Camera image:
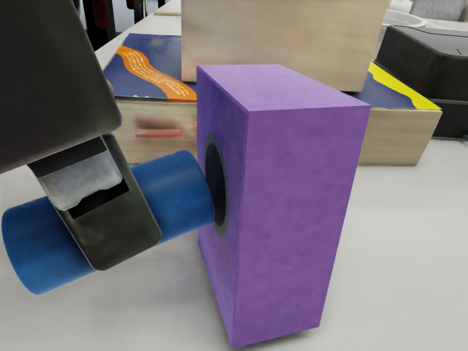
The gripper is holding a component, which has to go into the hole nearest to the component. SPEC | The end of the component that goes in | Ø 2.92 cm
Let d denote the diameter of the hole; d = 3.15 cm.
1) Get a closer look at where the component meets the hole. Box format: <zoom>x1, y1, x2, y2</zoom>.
<zoom>0, 30, 280, 310</zoom>
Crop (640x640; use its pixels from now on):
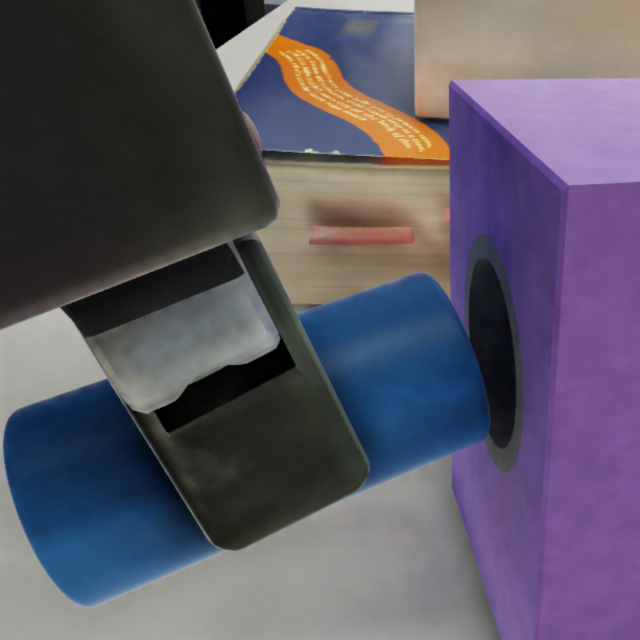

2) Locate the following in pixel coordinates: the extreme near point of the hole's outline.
[513, 350]

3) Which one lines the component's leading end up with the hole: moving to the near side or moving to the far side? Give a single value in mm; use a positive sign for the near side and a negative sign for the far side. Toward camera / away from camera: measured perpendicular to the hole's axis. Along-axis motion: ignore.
0

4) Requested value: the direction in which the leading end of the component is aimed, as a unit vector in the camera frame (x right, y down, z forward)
[0.89, -0.34, 0.32]

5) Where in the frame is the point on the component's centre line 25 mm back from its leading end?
[303, 412]

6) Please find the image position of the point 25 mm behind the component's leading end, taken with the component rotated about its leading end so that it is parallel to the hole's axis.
[293, 372]

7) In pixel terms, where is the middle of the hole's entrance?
[489, 353]

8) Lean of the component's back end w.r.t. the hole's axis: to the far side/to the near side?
near side

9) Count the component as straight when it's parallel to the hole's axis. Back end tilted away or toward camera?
toward

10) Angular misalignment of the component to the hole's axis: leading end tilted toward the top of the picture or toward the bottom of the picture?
up

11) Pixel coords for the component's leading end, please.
[454, 355]

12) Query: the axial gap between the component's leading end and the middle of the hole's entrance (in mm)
6

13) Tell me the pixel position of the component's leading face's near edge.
[476, 351]
